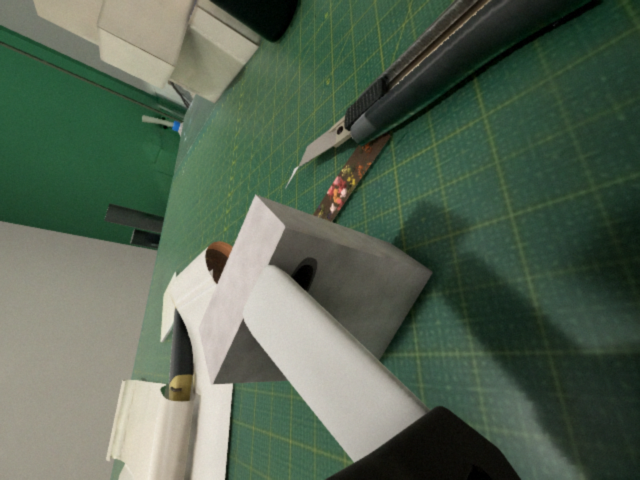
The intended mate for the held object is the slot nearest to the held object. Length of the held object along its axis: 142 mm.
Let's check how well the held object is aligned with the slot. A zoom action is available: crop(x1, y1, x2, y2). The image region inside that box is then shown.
crop(120, 170, 430, 480)
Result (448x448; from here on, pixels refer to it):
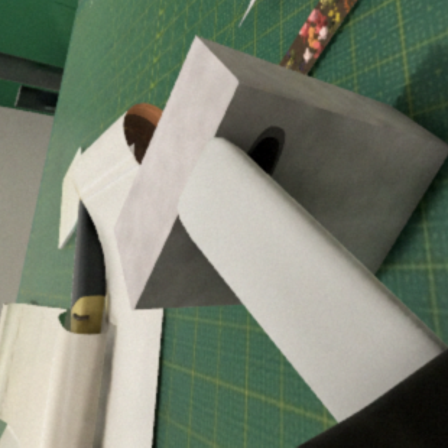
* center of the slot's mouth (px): (250,184)
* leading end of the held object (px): (193,171)
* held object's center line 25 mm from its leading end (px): (268,253)
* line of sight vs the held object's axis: 58 deg
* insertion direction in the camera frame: [-0.46, -0.43, 0.78]
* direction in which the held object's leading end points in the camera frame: [-0.68, -0.55, 0.48]
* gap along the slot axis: 0.8 mm
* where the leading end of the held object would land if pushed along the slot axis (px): (192,169)
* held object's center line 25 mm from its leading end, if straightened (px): (235,250)
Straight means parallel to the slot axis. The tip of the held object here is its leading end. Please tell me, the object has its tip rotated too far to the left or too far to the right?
Too far to the left.
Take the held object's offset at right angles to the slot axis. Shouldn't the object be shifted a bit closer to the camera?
No
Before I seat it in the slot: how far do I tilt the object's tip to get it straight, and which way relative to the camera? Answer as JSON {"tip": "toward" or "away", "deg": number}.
{"tip": "away", "deg": 20}
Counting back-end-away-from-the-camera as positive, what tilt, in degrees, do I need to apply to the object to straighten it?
-20 degrees
